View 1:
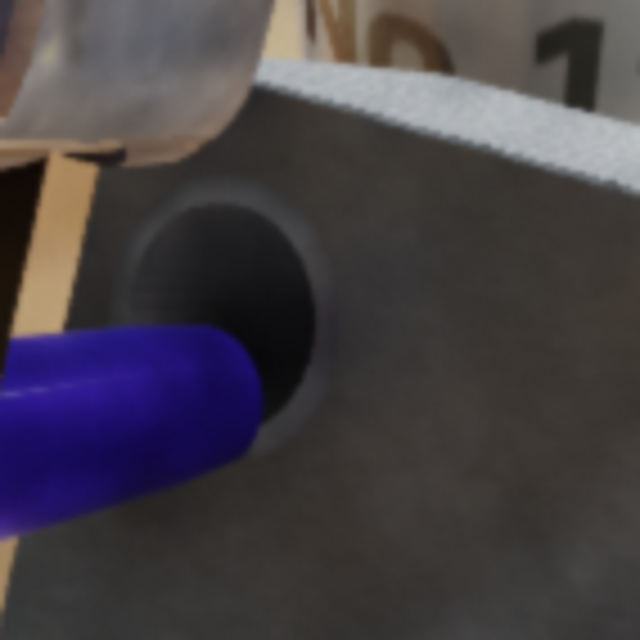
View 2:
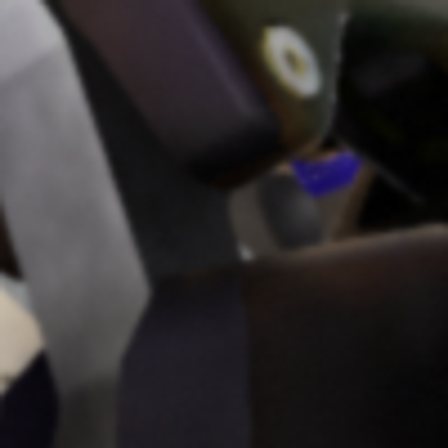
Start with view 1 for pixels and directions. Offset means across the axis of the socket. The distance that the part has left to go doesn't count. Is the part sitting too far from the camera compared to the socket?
No
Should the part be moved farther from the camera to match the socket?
Yes
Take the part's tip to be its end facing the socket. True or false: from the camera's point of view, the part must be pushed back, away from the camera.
True
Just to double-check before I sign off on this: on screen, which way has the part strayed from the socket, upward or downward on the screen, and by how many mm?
Downward, 5.1 mm
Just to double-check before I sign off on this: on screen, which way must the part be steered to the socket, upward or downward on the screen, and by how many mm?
Upward, 5.1 mm
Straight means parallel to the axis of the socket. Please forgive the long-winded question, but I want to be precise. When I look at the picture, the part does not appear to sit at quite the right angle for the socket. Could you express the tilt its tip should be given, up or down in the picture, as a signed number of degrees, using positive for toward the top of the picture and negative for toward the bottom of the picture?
-4°
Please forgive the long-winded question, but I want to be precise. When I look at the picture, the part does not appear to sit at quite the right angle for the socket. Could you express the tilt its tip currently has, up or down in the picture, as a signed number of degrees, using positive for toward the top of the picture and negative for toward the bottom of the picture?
+4°
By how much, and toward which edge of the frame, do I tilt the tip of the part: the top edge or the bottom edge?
4° toward the bottom edge
